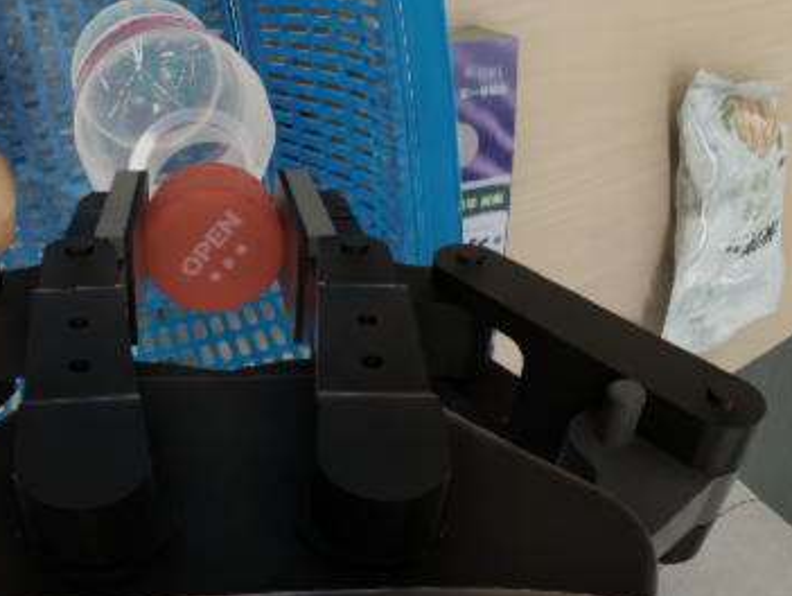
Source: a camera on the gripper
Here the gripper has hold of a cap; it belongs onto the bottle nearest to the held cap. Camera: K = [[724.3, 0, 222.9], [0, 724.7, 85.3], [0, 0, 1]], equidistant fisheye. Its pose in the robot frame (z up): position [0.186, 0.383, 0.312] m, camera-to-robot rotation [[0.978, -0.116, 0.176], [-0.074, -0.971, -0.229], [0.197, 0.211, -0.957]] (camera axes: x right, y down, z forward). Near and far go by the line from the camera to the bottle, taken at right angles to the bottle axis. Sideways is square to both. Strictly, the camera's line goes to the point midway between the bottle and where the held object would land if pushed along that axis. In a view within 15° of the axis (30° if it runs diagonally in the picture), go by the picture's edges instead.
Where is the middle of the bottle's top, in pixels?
(196,174)

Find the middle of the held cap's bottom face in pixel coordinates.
(212,225)

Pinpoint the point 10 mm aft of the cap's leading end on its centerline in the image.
(213,244)

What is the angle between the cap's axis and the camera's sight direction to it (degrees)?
23

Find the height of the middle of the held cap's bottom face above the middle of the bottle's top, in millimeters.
18.2

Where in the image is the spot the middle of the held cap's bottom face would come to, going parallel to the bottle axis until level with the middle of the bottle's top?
(198,196)

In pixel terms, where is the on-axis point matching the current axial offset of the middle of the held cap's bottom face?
(210,202)

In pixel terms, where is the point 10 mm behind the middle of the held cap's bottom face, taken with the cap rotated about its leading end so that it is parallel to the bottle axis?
(221,244)

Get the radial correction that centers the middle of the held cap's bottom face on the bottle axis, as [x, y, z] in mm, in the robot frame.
[0.0, 5.5, 0.0]

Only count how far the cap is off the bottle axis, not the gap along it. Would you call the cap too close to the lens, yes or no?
No

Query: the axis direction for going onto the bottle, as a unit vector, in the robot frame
[0.00, 0.00, -1.00]

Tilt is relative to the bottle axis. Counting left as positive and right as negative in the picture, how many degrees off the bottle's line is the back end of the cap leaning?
8°

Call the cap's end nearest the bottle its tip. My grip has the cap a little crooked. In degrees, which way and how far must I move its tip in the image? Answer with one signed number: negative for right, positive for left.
8°

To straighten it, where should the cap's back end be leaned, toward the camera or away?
It should be leaned away from the camera.
